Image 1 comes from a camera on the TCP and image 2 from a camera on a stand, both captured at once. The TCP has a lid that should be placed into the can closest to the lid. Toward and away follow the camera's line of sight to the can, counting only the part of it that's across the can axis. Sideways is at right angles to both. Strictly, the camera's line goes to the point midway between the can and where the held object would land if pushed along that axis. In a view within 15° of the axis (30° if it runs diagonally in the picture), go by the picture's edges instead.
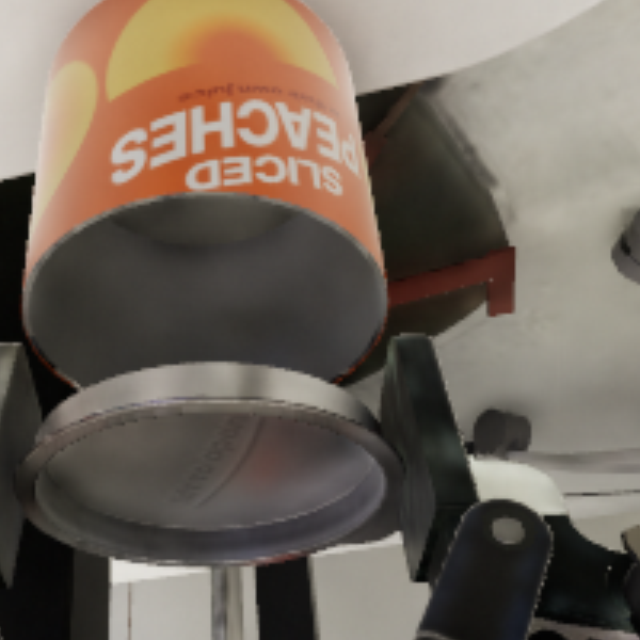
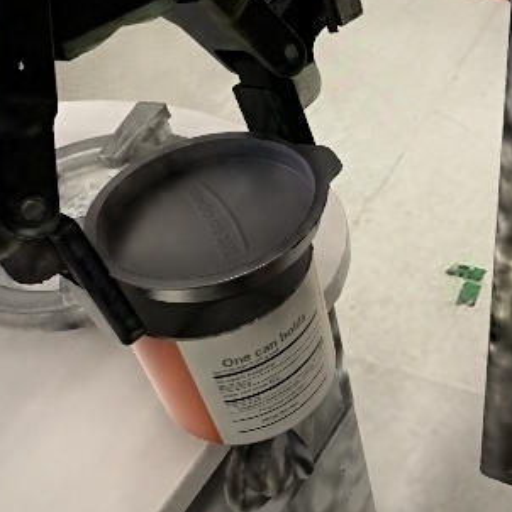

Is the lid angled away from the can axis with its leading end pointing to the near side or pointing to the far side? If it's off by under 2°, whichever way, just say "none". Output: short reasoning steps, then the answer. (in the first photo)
If it were straight, the lid would be seen about 62° from end-on
It's seen about 63° from end-on
Its tail end leans 63 - 62 = 1° to the far side, so its leading end points to the near side
Final answer: none

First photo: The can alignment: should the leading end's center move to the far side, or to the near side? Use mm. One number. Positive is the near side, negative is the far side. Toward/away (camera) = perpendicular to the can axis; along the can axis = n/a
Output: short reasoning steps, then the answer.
The first photo: leading end at (209, 459), can at (205, 324)
The second photo: leading end at (214, 222), can at (210, 261)
Let g be the gap along the axis, d the offset away from the first photo's camera, and s the offset to the right in the first photo
s ≈ 0.1 mm
In the first photo it looks 23.5 mm out along the axis: 0.79 g + 0.61 d = 23.5
In the second photo it looks 10.0 mm out along the axis: 0.77 g - 0.58 d + 0.27 s = 10.0
Solving: g = 21.2 mm, d = 11.0 mm
Final answer: 11.0
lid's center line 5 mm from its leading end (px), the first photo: (210, 485)
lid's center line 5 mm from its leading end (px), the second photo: (209, 208)
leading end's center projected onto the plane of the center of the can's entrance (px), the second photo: (233, 276)
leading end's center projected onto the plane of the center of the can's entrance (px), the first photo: (207, 359)

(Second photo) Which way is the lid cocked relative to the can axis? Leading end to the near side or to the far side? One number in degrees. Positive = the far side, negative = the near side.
1
